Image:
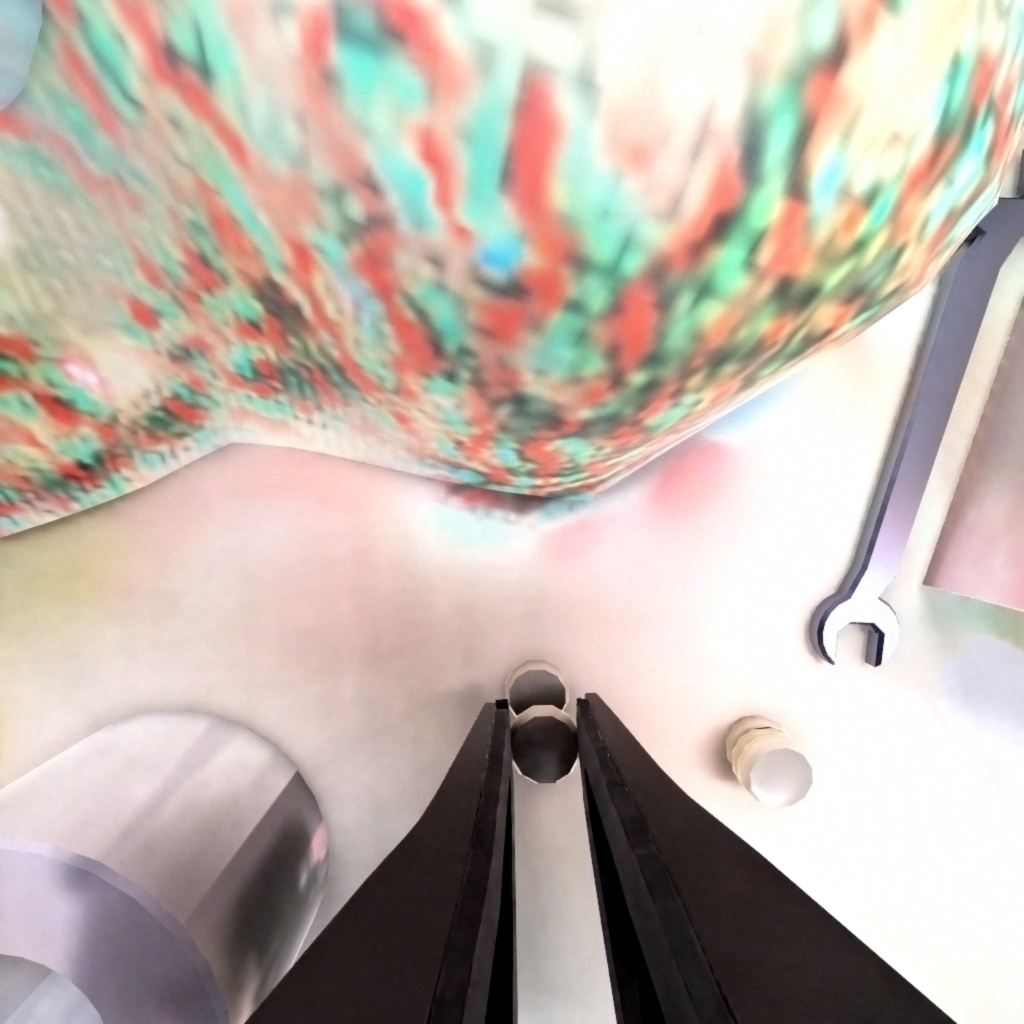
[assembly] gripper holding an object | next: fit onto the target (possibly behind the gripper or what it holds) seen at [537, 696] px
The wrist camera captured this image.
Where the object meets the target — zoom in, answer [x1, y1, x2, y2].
[460, 620, 620, 780]
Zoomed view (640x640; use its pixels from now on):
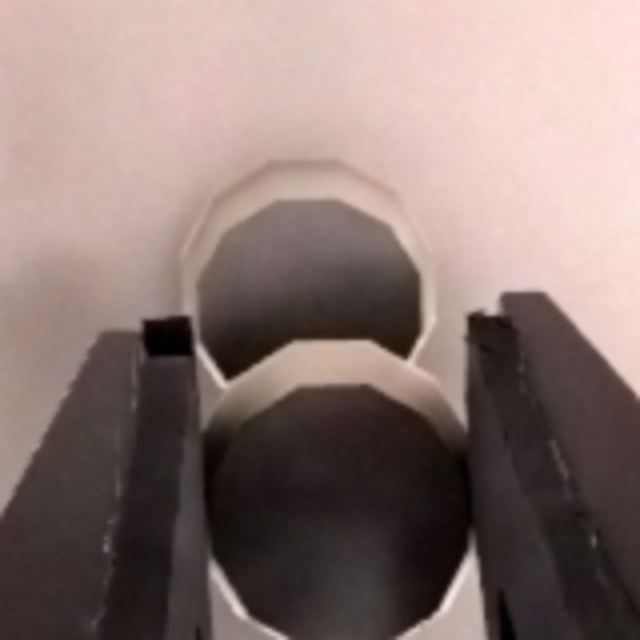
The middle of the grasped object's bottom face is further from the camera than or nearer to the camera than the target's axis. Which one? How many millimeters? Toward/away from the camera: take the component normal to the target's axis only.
further, 5 mm
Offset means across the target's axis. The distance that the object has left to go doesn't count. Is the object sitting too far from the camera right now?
Yes
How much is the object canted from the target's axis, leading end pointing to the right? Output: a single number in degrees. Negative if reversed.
1
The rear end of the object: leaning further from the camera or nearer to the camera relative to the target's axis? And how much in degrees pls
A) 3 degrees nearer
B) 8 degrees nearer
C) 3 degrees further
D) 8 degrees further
B
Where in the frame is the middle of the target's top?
(310, 307)
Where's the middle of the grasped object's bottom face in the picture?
(334, 476)
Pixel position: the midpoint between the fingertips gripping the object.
(331, 405)
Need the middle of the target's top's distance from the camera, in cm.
11.1 cm
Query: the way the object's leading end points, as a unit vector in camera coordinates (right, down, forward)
[0.03, 0.07, 1.00]
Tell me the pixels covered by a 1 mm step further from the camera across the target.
15.5
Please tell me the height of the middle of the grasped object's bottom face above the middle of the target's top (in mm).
9 mm
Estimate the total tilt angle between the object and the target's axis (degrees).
8 degrees
